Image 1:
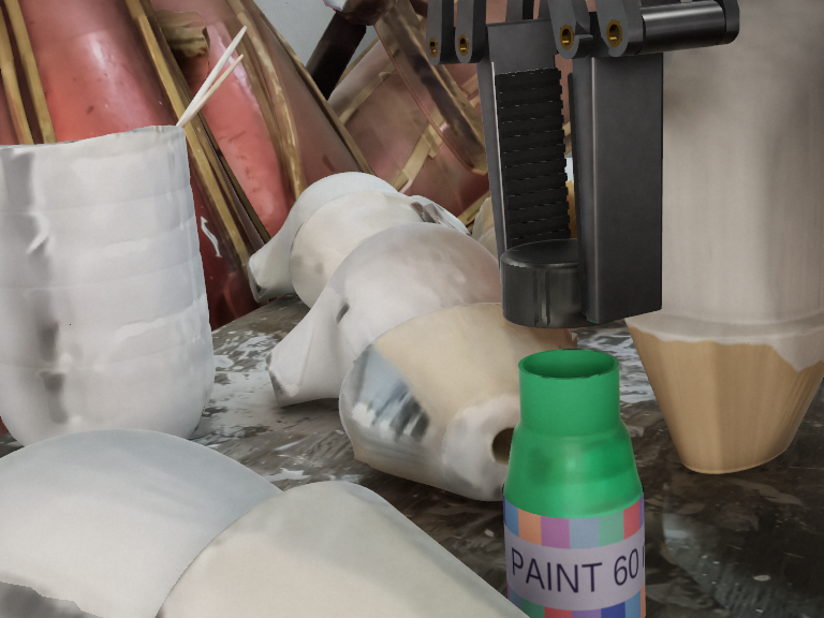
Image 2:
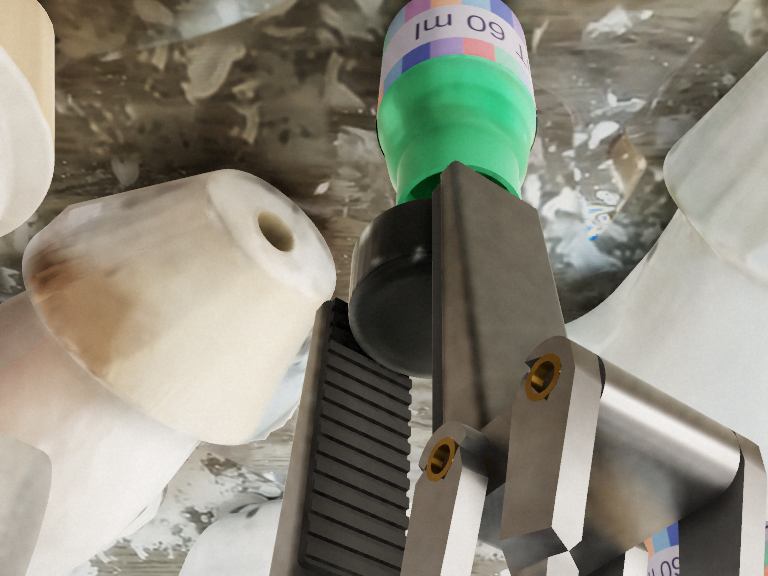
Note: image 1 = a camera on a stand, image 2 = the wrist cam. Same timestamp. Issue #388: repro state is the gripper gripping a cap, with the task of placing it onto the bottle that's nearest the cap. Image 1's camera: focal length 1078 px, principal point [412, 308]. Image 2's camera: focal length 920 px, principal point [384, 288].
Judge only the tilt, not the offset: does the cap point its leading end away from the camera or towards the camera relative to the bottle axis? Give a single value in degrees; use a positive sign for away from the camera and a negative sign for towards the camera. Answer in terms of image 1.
0
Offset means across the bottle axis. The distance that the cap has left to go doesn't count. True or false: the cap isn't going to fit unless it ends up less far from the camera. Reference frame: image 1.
True
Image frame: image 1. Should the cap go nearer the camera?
Yes
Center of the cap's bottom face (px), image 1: [565, 311]
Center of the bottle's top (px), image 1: [568, 363]
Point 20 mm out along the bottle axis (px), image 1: [566, 294]
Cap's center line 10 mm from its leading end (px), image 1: [564, 276]
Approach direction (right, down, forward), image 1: [0.07, 0.97, 0.25]
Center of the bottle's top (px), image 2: [458, 218]
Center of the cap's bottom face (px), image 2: [436, 265]
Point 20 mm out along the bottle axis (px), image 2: [460, 276]
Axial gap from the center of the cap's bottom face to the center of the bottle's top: 13.7 mm
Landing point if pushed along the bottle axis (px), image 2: [436, 225]
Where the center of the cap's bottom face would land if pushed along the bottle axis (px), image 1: [567, 357]
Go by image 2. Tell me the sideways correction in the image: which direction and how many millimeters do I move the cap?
Right, 5.0 mm
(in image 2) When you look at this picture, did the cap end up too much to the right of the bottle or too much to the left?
left
